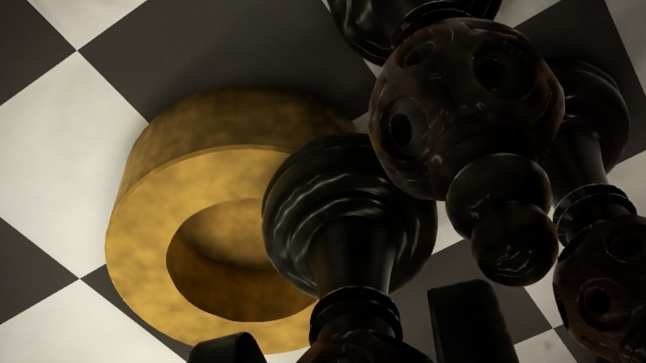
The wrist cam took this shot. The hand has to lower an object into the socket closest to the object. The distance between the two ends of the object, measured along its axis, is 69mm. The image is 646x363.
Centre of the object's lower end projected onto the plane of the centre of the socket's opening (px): (348, 198)
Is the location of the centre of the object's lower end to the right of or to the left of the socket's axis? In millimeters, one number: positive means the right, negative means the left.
17.1
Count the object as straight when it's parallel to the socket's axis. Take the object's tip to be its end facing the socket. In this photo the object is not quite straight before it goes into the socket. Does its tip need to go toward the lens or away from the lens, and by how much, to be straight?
Toward the lens, 5°
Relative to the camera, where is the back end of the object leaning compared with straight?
Toward the camera
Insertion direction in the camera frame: [-0.05, -0.61, 0.79]
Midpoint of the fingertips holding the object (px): (358, 357)
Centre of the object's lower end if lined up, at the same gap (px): (251, 273)
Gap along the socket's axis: 2.1 mm
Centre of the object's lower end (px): (349, 207)
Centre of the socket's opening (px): (252, 264)
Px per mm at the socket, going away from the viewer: 4.0
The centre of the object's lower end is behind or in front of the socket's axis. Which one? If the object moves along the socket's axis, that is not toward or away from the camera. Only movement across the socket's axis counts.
In front
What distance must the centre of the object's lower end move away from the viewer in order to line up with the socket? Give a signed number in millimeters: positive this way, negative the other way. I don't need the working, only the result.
14.4
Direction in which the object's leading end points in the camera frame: [0.00, -0.53, 0.85]
